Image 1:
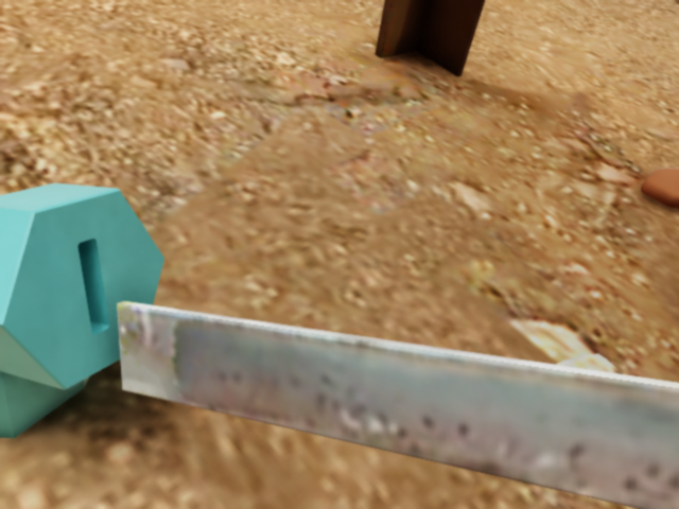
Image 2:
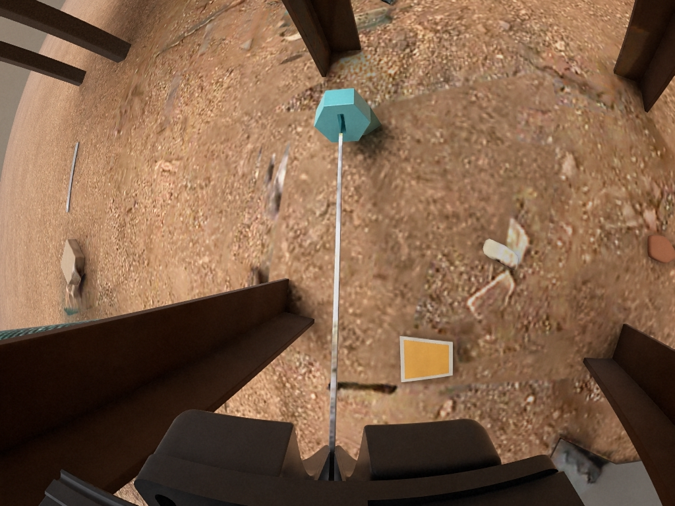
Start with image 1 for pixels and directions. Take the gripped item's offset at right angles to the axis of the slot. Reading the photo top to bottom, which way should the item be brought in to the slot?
Toward the top

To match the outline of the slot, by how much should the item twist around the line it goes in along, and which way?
Anticlockwise, 7°.

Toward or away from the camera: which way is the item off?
Away from the camera

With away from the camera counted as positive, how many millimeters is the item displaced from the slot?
4 mm

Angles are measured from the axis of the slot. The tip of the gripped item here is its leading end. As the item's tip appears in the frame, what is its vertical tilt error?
Tip tilted down
